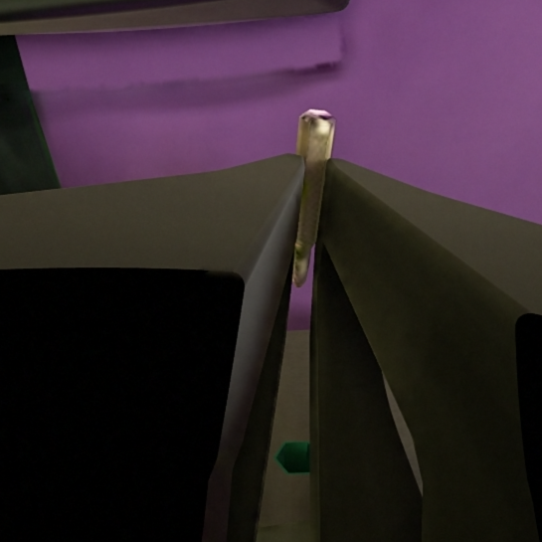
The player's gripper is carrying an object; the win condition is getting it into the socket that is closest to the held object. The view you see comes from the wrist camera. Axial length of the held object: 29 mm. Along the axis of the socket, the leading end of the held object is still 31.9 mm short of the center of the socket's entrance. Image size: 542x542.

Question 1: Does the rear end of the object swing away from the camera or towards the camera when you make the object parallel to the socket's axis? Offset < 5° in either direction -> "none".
away

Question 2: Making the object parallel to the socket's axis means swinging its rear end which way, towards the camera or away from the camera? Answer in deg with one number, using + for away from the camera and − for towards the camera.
+13

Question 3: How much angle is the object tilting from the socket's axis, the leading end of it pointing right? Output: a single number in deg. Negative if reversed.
-2

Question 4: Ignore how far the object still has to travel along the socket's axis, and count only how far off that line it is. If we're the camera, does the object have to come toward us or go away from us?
toward us
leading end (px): (298, 285)
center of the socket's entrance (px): (298, 457)
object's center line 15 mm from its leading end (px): (307, 206)
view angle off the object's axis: 51°
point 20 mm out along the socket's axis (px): (308, 359)
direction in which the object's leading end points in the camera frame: [-0.13, 0.84, 0.53]
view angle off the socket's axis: 48°
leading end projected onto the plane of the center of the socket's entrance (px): (284, 444)
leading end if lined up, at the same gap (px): (314, 294)
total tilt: 13°
